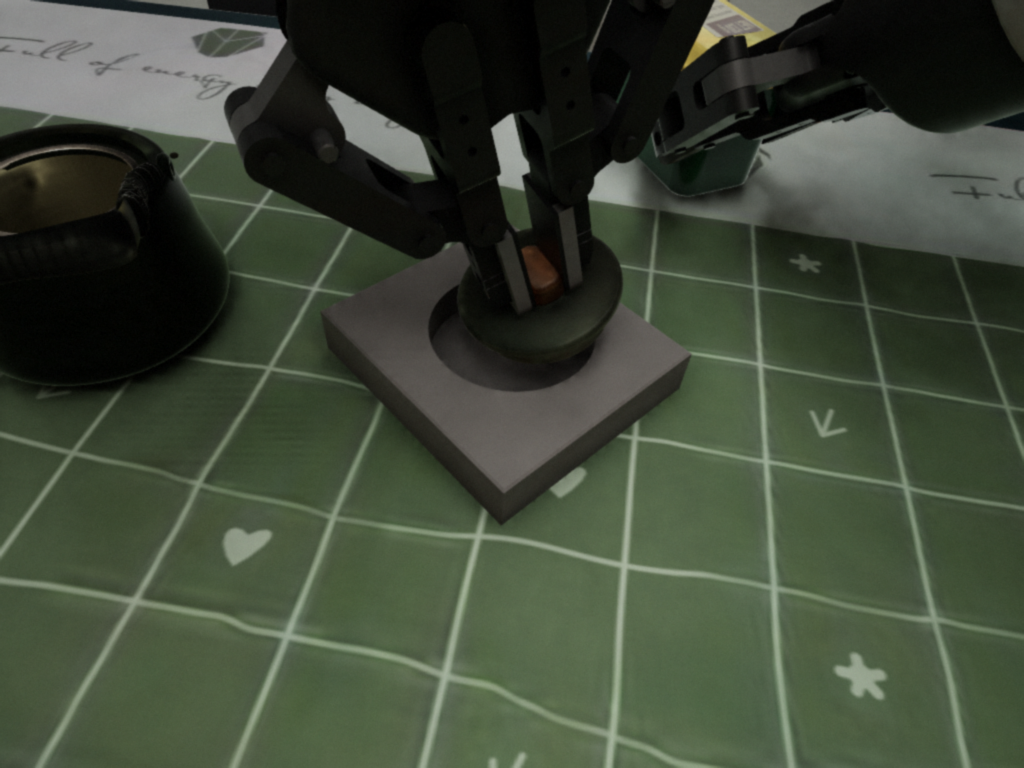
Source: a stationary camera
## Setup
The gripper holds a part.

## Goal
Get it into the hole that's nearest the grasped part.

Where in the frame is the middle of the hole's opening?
[512, 327]

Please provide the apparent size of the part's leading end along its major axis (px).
133 px

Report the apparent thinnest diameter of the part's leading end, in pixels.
101 px

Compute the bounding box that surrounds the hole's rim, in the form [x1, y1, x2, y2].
[428, 273, 595, 391]

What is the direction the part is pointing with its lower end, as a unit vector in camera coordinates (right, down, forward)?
[0.20, 0.55, 0.81]

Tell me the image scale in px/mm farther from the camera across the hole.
1.9

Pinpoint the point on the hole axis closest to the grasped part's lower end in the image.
[513, 312]

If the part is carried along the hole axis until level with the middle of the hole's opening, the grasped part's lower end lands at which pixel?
[542, 324]

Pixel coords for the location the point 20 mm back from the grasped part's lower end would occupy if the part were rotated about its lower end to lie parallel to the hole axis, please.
[549, 267]

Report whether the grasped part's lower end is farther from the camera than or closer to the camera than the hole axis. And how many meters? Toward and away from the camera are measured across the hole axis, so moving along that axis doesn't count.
Farther, 0.0030 m

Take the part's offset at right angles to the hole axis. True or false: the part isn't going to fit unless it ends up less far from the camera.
True

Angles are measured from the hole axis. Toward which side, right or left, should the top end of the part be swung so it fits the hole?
right

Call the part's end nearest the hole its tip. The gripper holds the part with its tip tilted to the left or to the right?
The tip is tilted to the right.

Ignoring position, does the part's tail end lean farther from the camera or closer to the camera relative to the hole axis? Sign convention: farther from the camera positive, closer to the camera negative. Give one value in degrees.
-8

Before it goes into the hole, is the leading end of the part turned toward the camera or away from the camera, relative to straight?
away
